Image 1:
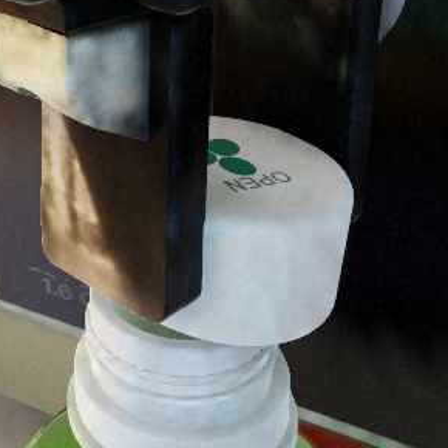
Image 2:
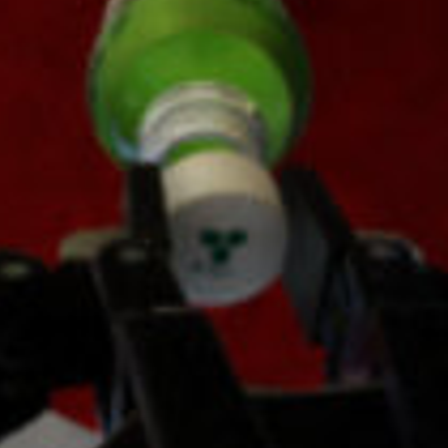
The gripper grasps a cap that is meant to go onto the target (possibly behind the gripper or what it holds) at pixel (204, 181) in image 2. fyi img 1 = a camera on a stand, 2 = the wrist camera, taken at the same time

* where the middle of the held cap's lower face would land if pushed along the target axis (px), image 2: (210, 199)
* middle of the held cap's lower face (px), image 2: (211, 207)
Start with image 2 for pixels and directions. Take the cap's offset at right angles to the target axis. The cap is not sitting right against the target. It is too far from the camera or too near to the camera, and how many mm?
Too far from the camera, by 4.8 mm.
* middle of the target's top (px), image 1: (179, 288)
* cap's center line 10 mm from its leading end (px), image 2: (217, 232)
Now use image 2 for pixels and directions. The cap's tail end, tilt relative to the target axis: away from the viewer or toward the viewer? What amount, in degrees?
4 degrees away
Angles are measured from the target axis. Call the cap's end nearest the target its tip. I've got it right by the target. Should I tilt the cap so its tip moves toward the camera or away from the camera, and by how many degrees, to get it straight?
Tip away from the camera, 4°
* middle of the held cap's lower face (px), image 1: (215, 276)
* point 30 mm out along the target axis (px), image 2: (207, 252)
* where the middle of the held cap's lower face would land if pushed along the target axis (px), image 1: (215, 298)
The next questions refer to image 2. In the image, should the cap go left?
Yes
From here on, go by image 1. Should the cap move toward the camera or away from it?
away
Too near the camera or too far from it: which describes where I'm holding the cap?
Too near the camera.
